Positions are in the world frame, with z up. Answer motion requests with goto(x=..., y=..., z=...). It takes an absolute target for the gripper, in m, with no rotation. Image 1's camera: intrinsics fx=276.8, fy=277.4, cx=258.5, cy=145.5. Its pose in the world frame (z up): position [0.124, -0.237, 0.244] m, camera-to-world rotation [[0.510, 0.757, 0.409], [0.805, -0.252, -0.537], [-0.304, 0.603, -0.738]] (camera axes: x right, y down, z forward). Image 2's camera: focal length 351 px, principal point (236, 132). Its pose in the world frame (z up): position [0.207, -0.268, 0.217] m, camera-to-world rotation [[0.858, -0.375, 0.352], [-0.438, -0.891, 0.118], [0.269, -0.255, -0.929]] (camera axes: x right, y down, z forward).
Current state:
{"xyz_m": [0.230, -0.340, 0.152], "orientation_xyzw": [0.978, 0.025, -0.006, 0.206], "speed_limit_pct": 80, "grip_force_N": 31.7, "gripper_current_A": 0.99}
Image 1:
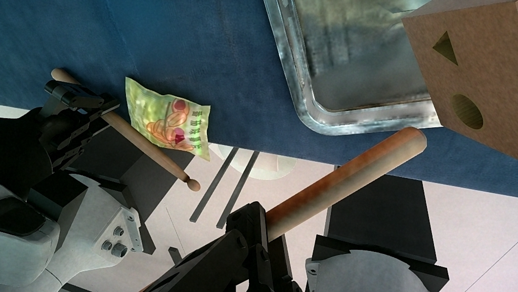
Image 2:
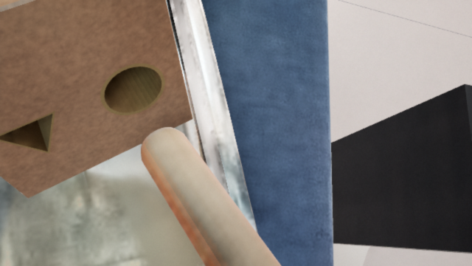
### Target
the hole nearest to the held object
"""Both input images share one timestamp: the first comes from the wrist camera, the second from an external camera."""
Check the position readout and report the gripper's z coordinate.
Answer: 0.152 m
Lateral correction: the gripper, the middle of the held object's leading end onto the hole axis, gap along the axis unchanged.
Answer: goto(x=0.232, y=-0.341, z=0.151)
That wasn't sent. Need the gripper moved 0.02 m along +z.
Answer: goto(x=0.230, y=-0.340, z=0.172)
